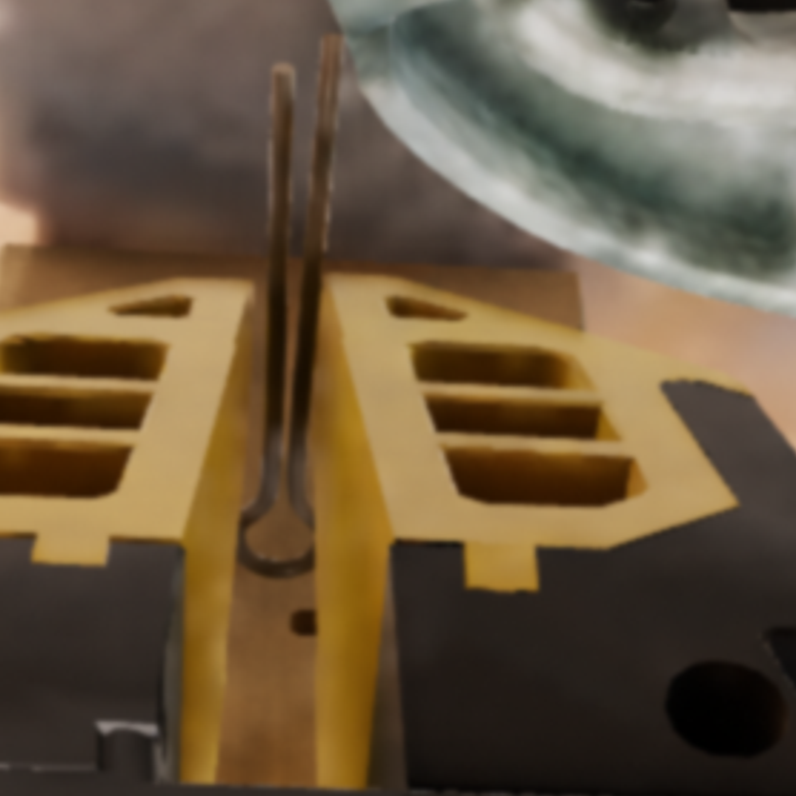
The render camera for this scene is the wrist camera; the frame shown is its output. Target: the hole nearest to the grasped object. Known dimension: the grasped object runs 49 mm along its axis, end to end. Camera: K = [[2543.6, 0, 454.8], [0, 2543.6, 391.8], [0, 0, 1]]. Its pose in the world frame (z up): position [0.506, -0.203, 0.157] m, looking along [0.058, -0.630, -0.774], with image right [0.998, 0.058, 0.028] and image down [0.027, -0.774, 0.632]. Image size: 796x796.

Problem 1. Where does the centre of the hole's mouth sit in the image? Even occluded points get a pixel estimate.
x=349, y=623
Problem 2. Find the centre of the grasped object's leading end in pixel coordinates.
x=277, y=576
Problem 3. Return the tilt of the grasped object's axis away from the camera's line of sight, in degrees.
48.2°
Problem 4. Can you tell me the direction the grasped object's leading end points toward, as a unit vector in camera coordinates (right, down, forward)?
[-0.08, 0.79, 0.61]
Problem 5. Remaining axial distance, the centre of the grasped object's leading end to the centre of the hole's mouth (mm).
4.6 mm
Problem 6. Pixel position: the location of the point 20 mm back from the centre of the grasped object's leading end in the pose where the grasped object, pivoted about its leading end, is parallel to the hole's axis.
x=288, y=380
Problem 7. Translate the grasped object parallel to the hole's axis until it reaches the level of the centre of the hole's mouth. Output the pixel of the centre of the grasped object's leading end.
x=275, y=618
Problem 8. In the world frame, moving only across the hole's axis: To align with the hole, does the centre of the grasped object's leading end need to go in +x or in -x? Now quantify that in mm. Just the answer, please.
+x, 5.9 mm
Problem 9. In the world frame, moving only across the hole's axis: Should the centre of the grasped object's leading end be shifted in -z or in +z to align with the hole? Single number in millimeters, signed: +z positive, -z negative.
0.3
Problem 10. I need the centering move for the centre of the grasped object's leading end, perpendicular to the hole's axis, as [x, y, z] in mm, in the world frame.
[5.9, -0.1, 0.3]
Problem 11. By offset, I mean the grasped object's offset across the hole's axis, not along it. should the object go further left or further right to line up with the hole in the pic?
further right
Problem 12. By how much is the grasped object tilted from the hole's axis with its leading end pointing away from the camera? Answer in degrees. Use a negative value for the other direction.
-1.6
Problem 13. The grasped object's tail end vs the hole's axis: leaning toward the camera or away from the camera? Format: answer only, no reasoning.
Away
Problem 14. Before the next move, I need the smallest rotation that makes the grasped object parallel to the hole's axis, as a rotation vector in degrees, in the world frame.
[2, 0, 0]
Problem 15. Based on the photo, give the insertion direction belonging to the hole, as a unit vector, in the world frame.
[-0.02, -1.00, 0.00]
